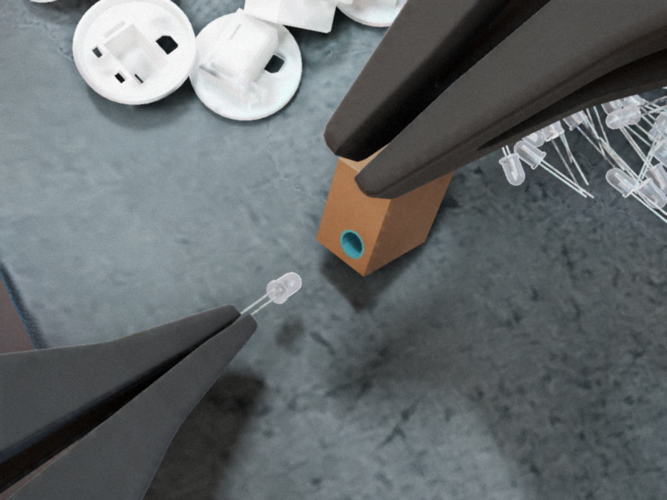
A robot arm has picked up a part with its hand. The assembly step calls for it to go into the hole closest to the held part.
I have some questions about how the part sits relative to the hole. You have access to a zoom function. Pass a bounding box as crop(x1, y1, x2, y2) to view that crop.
crop(140, 220, 390, 470)
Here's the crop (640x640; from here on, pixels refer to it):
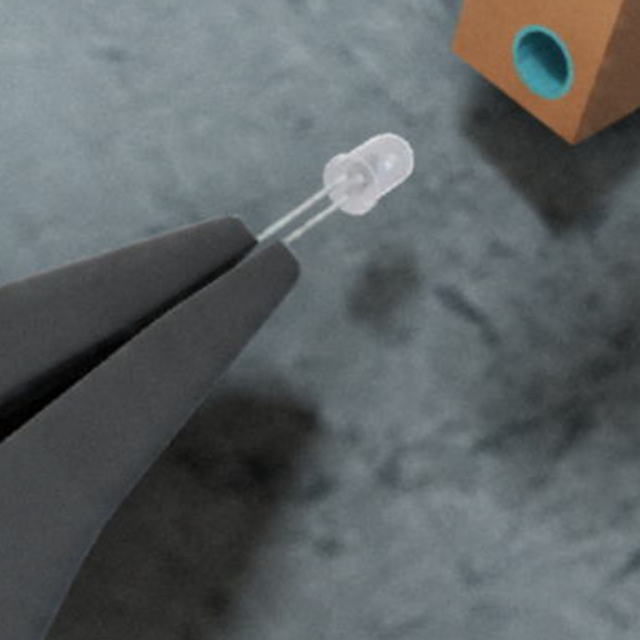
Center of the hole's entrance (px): (542, 62)
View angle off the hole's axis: 46°
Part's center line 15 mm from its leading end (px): (303, 216)
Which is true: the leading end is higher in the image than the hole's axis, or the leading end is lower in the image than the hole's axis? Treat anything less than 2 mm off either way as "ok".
ok
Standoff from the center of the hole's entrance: 12 mm
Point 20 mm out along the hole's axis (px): (394, 138)
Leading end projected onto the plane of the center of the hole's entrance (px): (489, 104)
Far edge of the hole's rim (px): (522, 72)
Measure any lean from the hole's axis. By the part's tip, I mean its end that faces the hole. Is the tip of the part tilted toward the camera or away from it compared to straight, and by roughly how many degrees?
Away from the camera, 9°
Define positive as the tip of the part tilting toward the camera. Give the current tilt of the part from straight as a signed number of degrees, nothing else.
-9
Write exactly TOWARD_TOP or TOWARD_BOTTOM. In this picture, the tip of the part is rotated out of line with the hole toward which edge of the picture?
TOWARD_TOP
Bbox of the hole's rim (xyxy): [517, 30, 568, 93]
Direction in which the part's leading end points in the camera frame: [0.53, -0.35, 0.78]
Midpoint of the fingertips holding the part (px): (247, 263)
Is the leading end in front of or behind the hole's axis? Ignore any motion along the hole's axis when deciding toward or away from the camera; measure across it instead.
Behind
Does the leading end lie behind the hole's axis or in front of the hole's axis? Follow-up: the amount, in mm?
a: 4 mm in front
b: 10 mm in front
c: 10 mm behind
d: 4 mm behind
c
